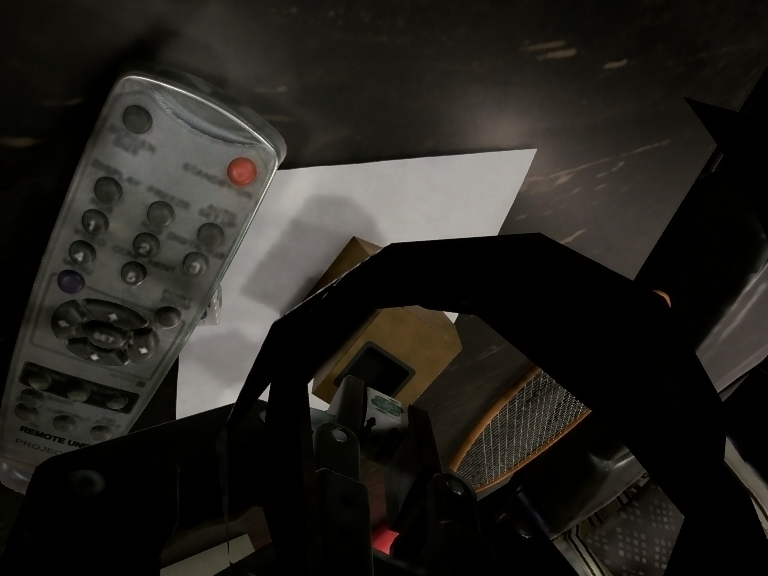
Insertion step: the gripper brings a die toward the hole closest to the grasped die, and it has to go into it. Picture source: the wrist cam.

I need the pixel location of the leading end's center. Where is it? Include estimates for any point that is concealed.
(376, 413)
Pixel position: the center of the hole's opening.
(374, 377)
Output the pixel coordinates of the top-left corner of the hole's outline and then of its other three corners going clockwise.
(369, 345), (410, 372), (379, 408), (338, 382)
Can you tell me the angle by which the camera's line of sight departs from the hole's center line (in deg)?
31°
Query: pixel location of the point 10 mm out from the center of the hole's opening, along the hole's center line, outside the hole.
(375, 392)
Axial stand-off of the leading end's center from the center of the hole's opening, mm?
25.9 mm
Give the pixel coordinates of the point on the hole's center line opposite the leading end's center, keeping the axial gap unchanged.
(376, 417)
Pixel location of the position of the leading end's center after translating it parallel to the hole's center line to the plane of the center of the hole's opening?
(374, 373)
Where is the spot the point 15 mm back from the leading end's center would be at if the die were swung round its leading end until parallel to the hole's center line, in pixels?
(377, 441)
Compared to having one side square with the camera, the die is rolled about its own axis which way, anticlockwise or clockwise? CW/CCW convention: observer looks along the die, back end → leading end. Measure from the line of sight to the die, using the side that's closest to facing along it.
clockwise
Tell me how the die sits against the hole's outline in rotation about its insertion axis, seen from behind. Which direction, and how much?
Counterclockwise, 9 degrees
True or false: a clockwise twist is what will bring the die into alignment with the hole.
True
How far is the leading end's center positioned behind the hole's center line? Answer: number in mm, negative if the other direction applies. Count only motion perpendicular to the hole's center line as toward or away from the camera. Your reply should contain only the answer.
-1.6
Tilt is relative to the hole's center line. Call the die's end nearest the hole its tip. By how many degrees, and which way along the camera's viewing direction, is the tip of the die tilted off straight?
7° away from the camera
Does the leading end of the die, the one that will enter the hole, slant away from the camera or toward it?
away
